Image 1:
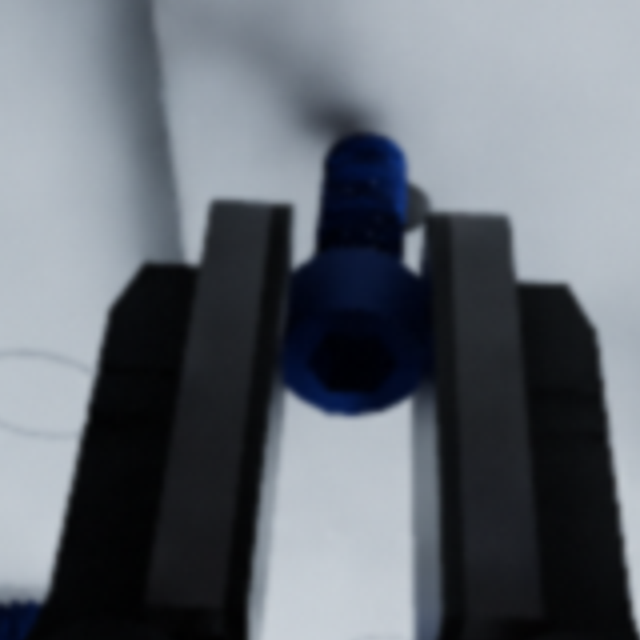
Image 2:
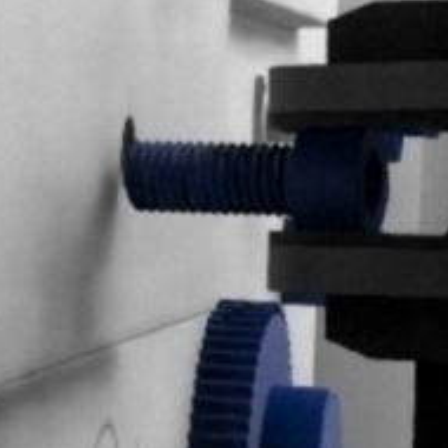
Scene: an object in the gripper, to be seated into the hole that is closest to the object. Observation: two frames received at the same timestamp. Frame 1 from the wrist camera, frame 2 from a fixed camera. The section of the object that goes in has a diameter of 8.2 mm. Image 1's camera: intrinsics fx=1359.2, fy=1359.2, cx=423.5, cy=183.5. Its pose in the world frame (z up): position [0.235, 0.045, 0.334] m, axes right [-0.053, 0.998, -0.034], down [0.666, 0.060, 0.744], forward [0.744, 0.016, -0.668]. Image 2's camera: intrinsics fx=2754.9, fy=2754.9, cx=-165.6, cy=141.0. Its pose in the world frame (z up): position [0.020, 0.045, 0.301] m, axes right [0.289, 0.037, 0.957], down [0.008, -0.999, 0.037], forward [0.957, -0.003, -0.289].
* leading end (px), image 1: (365, 164)
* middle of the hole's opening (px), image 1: (387, 207)
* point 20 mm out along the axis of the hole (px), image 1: (377, 364)
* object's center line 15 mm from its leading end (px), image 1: (358, 263)
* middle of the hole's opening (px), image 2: (128, 154)
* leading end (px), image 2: (136, 175)
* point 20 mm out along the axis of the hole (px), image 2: (297, 161)
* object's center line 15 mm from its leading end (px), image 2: (261, 179)
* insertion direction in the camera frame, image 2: [-0.96, -0.04, 0.29]
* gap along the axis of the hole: 2.9 mm
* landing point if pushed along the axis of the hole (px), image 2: (112, 174)
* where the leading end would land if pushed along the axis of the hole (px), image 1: (367, 143)
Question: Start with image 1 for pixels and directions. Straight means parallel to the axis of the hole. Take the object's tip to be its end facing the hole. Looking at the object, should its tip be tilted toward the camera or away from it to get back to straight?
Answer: toward
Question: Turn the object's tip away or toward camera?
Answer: toward
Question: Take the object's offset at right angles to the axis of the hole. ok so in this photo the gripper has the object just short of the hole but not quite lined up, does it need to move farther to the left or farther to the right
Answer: farther to the right
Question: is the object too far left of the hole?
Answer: yes
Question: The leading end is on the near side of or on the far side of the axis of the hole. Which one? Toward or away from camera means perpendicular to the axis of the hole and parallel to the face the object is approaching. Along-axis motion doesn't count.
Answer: near side
